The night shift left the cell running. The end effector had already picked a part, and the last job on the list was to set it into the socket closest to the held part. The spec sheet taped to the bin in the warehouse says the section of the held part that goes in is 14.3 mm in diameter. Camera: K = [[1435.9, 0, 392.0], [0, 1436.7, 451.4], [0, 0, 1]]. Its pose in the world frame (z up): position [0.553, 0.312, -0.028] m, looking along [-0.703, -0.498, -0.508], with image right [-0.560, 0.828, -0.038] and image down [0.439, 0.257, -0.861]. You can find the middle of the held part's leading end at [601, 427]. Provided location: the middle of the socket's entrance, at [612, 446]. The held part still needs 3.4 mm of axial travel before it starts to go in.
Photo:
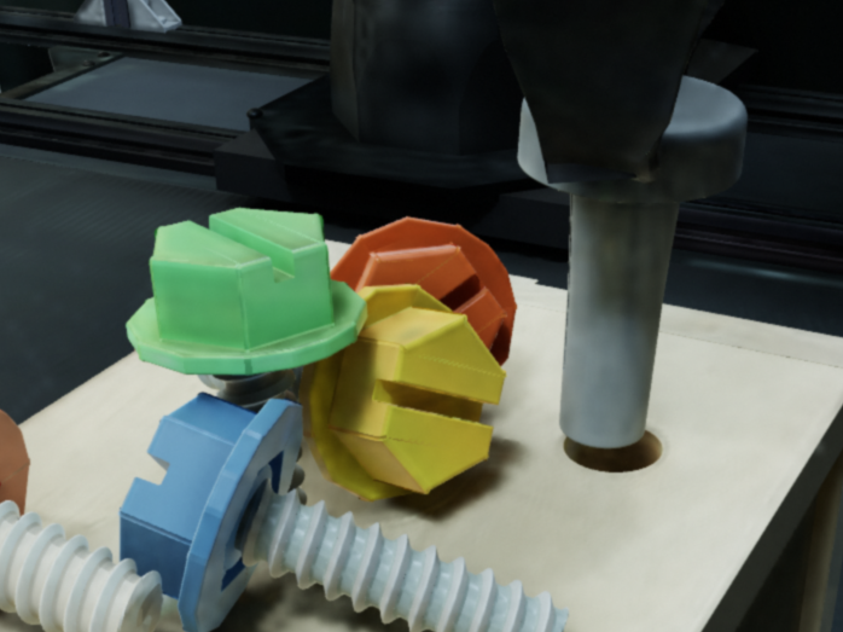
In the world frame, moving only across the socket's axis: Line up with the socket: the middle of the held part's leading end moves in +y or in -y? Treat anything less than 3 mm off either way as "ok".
ok
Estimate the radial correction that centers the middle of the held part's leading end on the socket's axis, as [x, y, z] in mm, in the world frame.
[-0.7, 1.8, 0.0]
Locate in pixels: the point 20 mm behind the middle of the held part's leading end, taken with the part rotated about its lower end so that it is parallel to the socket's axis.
[606, 316]
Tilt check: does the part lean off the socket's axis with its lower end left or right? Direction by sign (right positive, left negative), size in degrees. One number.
-2.9
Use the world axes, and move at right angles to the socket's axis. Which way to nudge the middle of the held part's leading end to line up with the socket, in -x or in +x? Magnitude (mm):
0.7 mm -x
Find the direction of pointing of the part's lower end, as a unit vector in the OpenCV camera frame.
[-0.01, 0.85, 0.52]
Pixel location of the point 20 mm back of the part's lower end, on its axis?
[612, 317]
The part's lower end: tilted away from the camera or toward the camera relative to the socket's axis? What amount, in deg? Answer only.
0.3° away
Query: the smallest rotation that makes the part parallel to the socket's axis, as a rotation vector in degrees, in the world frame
[3, 1, 0]
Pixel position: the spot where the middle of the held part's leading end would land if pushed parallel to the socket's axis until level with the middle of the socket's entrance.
[601, 445]
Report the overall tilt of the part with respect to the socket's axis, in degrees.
2.9
